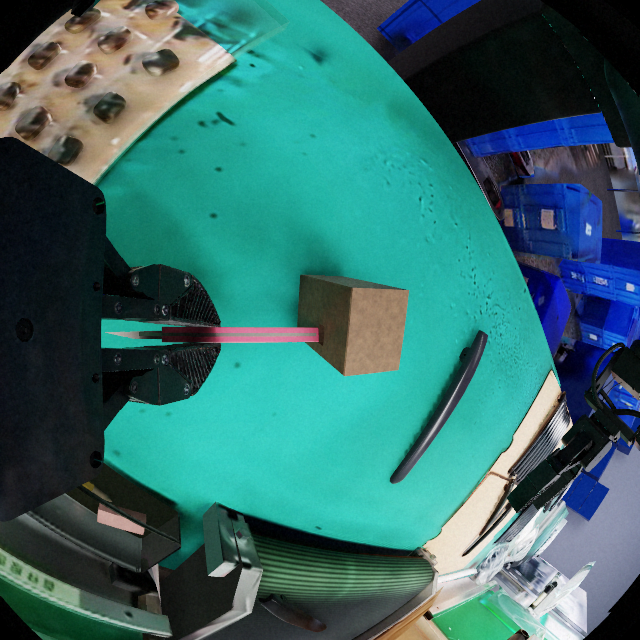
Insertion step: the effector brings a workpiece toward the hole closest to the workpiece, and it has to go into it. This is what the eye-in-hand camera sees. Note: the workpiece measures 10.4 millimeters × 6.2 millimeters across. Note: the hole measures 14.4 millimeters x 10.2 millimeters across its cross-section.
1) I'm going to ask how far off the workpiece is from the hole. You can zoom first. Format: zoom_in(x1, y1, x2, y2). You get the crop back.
zoom_in(240, 280, 340, 380)
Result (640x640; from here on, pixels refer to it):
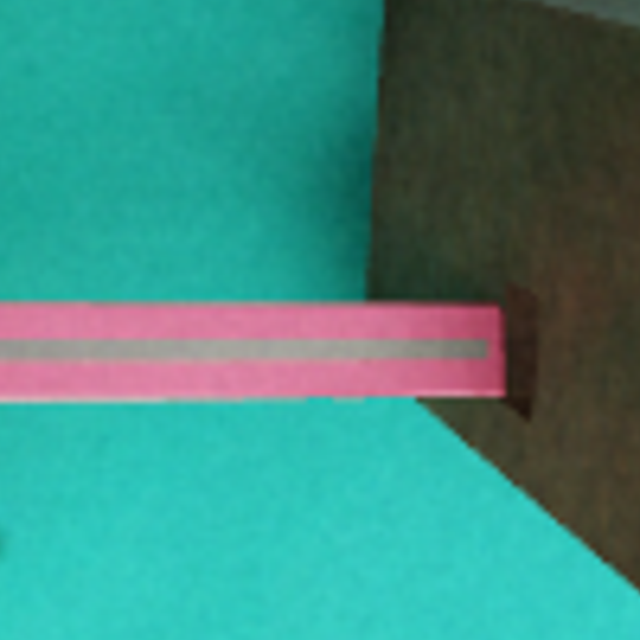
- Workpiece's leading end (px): (495, 349)
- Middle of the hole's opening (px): (520, 350)
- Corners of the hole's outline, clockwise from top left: (507, 277), (542, 299), (533, 425), (499, 399)
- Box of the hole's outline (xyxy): [499, 277, 542, 425]
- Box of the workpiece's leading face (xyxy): [485, 303, 506, 395]
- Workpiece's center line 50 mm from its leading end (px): (60, 352)
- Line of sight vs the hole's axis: 68 deg
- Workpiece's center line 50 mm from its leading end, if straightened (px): (60, 363)
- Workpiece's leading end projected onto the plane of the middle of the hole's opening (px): (502, 349)
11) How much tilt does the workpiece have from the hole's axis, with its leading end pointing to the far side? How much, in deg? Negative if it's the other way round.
0
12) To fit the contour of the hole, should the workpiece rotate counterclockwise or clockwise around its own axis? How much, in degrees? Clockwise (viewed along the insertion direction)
Hard to tell from this view: somewhere between 38 deg clockwise and 5 deg clockwise. I'd look again from closer, or from another side.
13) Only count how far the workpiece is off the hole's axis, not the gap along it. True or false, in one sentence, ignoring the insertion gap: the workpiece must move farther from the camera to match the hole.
False, it must not move farther from the camera.
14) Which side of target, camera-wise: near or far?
Far.
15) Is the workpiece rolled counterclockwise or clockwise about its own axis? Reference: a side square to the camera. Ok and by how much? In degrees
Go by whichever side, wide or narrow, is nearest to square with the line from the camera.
Unclear from this view: somewhere between 9 deg clockwise and 24 deg counterclockwise. I'd look again from closer, or from another side.
